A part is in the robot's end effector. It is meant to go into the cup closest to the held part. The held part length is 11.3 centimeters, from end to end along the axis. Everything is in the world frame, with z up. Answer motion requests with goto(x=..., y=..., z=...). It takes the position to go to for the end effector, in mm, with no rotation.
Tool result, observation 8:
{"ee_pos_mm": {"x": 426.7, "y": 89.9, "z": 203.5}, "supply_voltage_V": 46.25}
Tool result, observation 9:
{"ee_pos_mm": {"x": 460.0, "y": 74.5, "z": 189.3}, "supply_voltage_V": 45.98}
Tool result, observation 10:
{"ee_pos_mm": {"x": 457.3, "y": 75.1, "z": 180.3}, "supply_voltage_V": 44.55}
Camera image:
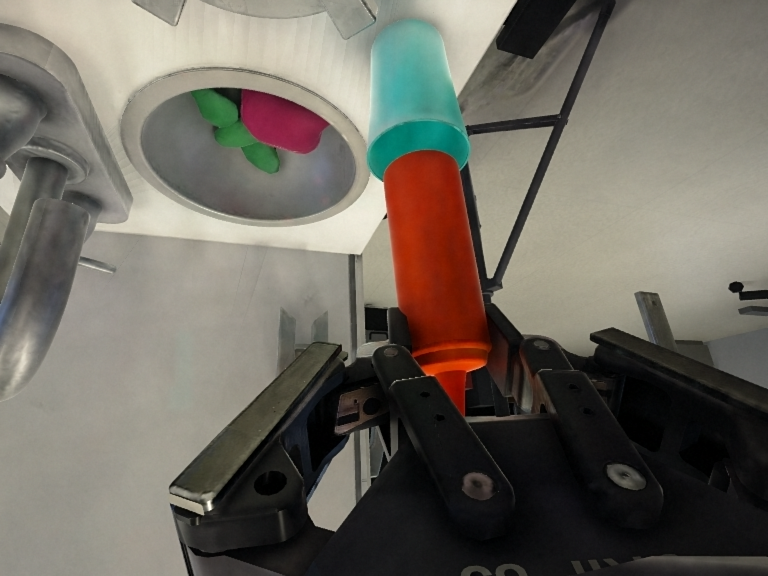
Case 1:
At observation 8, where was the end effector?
{"x": 426.7, "y": 89.9, "z": 203.5}

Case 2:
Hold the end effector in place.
goto(x=457.3, y=75.1, z=180.3)

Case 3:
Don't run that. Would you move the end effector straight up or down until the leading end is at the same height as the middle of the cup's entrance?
goto(x=457.3, y=75.1, z=174.5)
